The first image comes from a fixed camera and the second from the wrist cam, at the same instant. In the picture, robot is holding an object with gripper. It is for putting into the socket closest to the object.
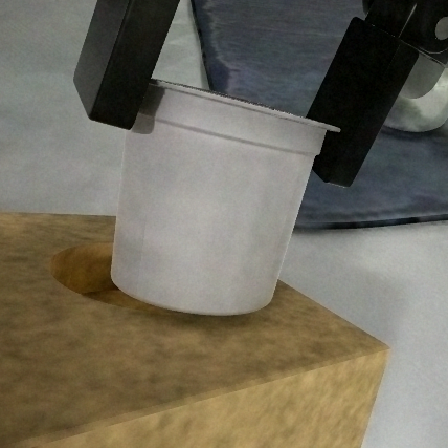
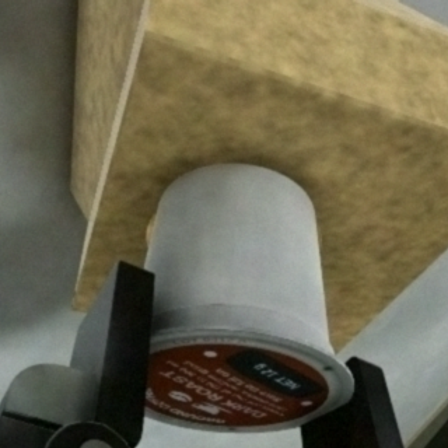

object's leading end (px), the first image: (194, 286)
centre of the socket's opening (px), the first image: (152, 273)
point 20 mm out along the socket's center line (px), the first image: (168, 196)
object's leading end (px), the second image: (236, 215)
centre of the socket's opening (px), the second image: (233, 245)
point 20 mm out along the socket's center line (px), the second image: (231, 310)
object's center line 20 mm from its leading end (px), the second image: (232, 286)
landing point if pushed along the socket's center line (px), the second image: (236, 210)
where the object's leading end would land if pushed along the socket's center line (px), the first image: (193, 292)

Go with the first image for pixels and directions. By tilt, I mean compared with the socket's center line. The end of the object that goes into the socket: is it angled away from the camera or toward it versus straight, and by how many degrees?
Toward the camera, 3°

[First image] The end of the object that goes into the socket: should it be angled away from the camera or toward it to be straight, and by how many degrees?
Away from the camera, 3°

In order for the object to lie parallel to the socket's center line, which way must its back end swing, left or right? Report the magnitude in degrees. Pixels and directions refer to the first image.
1 deg right

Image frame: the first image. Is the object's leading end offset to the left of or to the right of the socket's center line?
right

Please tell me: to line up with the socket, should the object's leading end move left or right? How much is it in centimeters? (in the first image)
1.01 cm left

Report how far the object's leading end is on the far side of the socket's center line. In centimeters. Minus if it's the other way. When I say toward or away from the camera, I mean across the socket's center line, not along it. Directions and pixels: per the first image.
-0.82

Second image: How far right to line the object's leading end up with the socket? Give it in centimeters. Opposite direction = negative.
-0.04
